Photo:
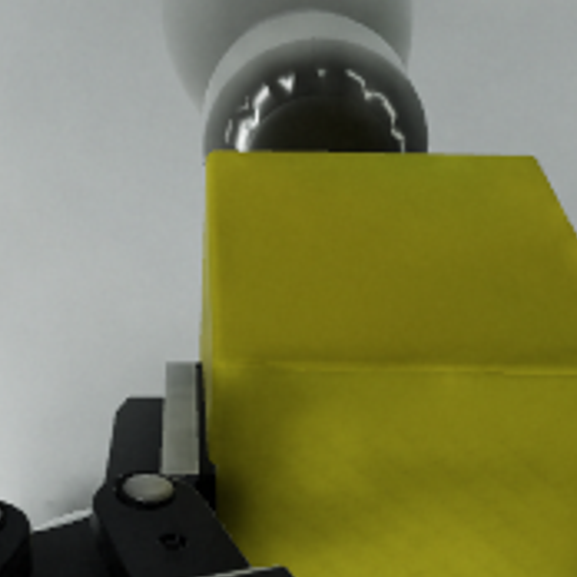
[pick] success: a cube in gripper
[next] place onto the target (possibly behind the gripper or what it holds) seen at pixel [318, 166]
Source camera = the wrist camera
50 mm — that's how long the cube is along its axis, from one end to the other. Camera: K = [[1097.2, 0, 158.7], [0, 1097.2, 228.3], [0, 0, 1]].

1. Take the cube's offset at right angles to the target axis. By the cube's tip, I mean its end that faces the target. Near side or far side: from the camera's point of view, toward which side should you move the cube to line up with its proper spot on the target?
Near side
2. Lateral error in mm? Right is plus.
2 mm
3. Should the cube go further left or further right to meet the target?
left
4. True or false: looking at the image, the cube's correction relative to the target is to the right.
False
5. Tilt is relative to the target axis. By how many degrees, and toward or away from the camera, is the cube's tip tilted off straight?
7.1 degrees, toward the camera.
